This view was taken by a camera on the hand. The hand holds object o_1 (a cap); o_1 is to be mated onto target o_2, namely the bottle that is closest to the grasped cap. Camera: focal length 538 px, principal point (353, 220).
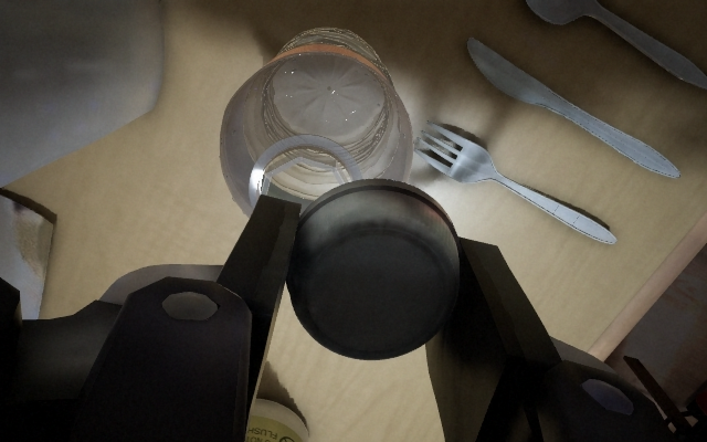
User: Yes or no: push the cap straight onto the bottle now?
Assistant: No. Shift the cap 14.4 mm left and 7.7 mm farther from the camera. Then push it straight on.
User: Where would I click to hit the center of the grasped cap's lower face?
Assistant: (372, 260)
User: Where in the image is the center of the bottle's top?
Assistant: (304, 203)
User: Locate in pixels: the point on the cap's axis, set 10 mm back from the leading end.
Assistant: (374, 290)
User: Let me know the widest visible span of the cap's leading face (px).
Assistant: 173 px
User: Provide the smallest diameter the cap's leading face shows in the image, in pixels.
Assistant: 153 px
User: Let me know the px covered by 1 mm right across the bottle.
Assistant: 3.9
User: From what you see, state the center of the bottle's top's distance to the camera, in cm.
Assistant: 13.8 cm
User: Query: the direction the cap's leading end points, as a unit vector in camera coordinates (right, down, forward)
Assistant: [0.00, -0.40, 0.91]
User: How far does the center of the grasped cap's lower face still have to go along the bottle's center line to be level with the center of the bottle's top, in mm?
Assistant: 46.0 mm
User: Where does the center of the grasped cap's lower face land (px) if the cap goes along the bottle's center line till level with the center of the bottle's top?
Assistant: (363, 177)
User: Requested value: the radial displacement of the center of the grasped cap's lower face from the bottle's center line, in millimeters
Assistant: 16.3 mm
